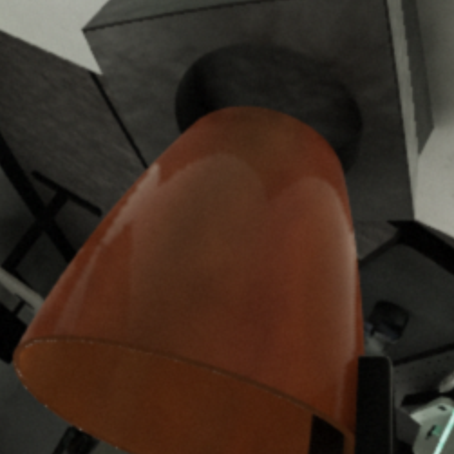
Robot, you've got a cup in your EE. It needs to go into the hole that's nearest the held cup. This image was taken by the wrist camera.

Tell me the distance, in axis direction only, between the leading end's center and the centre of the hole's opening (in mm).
13.9 mm
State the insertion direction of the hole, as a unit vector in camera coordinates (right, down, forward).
[0.14, -0.73, 0.67]
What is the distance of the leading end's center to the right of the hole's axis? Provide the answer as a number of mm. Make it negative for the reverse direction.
3.1
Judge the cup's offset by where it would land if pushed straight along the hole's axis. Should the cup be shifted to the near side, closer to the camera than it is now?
Yes
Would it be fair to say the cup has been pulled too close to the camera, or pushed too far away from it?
pushed
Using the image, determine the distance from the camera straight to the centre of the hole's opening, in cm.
17.3 cm
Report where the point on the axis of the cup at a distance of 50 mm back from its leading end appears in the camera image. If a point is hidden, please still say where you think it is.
[214, 317]
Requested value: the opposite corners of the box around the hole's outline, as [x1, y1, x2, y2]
[174, 43, 363, 195]
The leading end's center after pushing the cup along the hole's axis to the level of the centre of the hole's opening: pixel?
[271, 140]
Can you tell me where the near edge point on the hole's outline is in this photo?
[294, 50]
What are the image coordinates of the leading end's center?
[261, 171]
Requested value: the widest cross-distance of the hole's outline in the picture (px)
194 px
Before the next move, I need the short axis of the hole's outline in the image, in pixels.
145 px
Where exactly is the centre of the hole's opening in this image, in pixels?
[266, 126]
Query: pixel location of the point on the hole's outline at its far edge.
[245, 187]
